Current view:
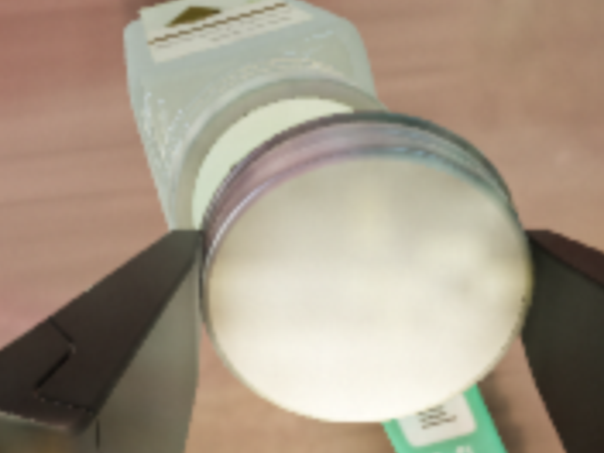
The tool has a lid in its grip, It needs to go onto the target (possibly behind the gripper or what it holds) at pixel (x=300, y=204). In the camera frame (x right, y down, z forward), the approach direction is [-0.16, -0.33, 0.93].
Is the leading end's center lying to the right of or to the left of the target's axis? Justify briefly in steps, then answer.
Leading end at [356, 257], target at [300, 204]
Gap along the axis ≈ 12.3 mm
Pushed straight on, it lands at [332, 224]
Its miss has a component of 32.9 px to the right
Scale that way ≈ 6.34 px/mm
Offset = 32.9 / 6.34 = 5.2 mm
Final answer: Right

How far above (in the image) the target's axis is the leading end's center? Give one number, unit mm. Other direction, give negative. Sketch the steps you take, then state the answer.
Leading end at [356, 257], target at [300, 204]
Gap along the axis ≈ 12.3 mm
Pushed straight on, it lands at [332, 224]
Its miss has a component of 22.5 px toward the bottom of the picture
Scale that way ≈ 6.06 px/mm
Offset = 22.5 / 6.06 = 3.7 mm
Final answer: -3.7

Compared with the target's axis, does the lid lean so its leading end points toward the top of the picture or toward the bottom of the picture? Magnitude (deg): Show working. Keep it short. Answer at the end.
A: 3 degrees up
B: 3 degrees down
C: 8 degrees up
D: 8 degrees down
Leading end at [356, 257]
10 mm back along its center line: [364, 298]
If it were straight, that would be at [379, 289]
The difference has a component of 9.5 px toward the bottom of the picture
At about 6.97 px/mm, that's 9.5 / 6.97 = 1.4 mm
Its tail end leans asin(1.4 / 10) = 8° that way, so its leading end points toward the top of the picture
Final answer: C
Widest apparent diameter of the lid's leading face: 323 px
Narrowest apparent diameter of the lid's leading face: 269 px
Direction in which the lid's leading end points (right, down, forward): [0.02, -0.46, 0.89]
